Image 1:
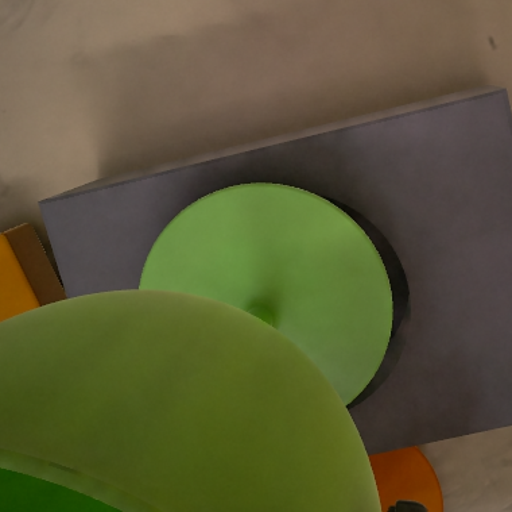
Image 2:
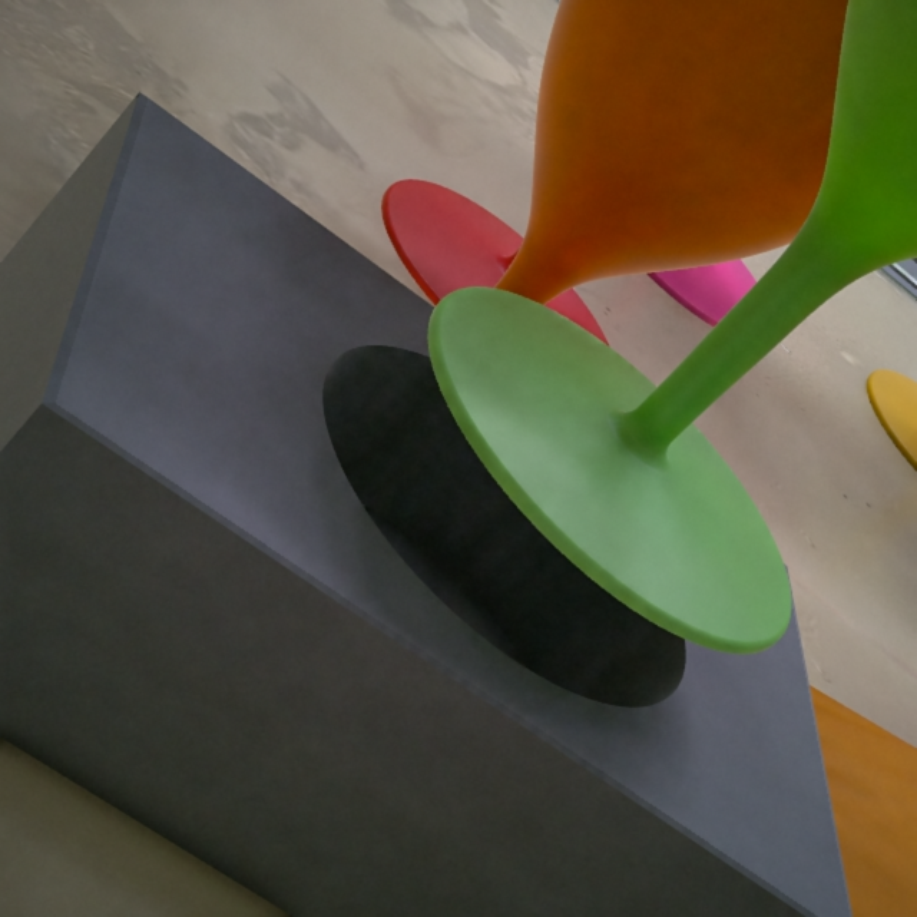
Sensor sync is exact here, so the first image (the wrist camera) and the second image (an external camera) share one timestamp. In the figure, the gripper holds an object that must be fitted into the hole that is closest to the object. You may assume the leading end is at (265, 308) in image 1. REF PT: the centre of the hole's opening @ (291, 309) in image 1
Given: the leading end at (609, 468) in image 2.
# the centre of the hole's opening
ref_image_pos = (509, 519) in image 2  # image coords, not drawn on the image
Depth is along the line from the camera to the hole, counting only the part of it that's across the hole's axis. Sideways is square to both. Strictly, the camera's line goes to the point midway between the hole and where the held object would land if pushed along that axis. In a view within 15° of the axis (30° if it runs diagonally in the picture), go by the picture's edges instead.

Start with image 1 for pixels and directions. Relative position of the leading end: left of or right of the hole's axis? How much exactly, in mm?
7.1 mm left

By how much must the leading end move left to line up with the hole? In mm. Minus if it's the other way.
-7.1

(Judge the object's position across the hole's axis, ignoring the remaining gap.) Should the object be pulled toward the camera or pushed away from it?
pushed
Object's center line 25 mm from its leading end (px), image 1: (249, 337)
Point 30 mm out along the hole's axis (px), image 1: (276, 341)
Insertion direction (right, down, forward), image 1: [0.03, -0.15, 0.99]
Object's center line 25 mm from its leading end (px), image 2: (716, 363)
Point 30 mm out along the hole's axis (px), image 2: (631, 397)
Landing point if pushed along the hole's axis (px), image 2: (523, 554)
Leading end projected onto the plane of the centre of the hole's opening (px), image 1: (276, 288)
